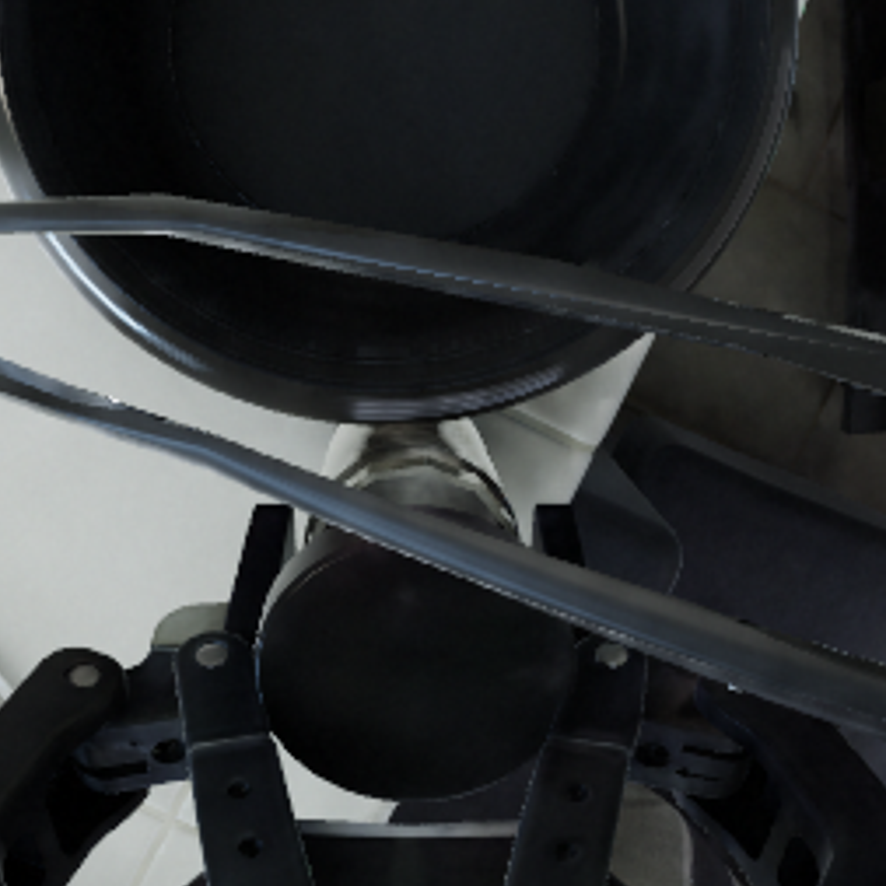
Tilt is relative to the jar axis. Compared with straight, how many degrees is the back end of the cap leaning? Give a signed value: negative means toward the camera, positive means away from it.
+7.7°
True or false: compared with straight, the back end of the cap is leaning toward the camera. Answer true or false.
false
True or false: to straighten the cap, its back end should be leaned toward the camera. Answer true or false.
true
